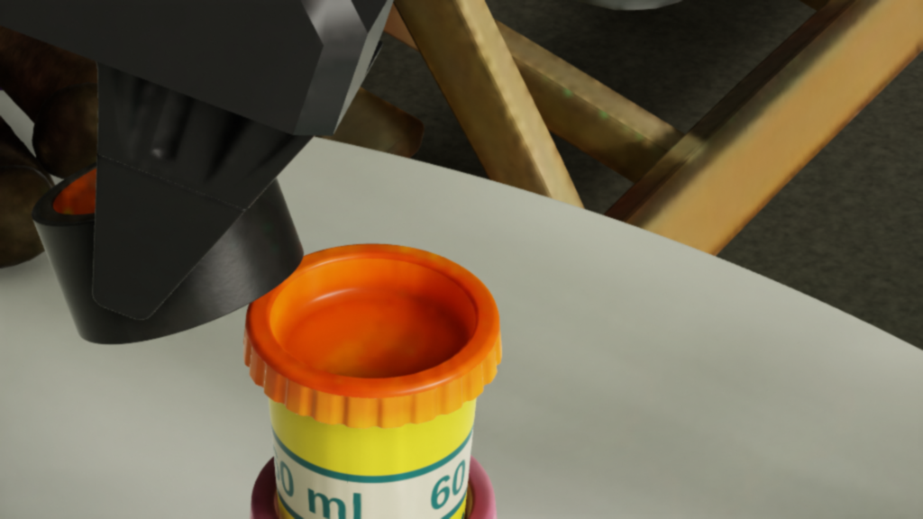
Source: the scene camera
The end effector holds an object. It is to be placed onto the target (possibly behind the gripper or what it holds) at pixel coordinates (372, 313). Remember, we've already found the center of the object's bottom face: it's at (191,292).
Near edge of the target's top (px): (376,391)
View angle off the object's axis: 73°
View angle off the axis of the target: 54°
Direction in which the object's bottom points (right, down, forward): [0.31, 0.90, 0.31]
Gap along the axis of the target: 12 mm
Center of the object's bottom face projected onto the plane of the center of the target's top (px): (193,344)
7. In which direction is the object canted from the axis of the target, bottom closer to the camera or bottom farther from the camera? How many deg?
18° closer
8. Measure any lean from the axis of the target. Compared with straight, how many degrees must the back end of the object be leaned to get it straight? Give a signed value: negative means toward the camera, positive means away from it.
-18°
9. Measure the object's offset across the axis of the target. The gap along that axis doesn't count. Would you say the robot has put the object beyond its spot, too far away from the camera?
No
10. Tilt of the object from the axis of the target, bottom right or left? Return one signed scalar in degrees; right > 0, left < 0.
19
